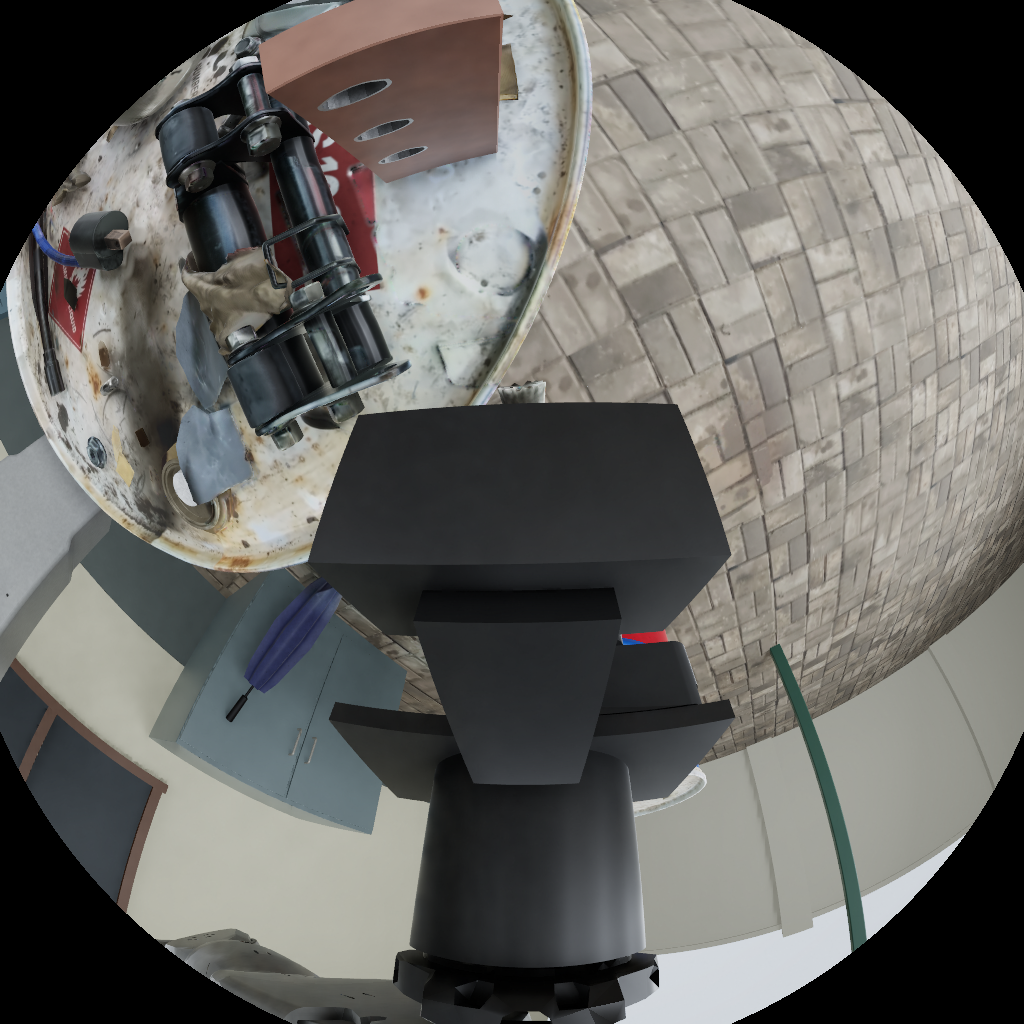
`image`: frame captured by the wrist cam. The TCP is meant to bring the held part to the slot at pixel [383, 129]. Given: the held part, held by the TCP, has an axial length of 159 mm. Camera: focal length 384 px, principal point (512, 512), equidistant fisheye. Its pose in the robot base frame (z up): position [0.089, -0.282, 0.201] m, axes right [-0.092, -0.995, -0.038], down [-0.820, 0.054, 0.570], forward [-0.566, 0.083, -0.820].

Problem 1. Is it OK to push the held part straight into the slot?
Not yet. Tilt the held part's tail end 9° right and 4° closer to the camera, pivoting on its leading end. Move the held part 0.0223 m left and 0.0113 m farther from the camera. Then slide it straight in.

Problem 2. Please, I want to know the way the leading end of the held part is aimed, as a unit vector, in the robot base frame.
[1.00, -0.04, 0.04]

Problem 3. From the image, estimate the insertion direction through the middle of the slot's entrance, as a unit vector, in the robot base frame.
[0.99, 0.13, 0.00]

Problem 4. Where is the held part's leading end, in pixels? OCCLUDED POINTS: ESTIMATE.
(521, 382)

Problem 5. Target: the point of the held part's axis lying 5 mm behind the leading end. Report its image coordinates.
(522, 396)

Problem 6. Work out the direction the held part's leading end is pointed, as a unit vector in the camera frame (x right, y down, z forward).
[-0.06, -0.80, -0.60]

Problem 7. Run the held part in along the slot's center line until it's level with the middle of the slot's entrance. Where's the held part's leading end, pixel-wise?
(447, 98)

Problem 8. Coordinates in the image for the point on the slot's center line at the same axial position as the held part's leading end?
(458, 391)

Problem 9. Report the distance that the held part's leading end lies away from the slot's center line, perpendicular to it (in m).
0.0250 m
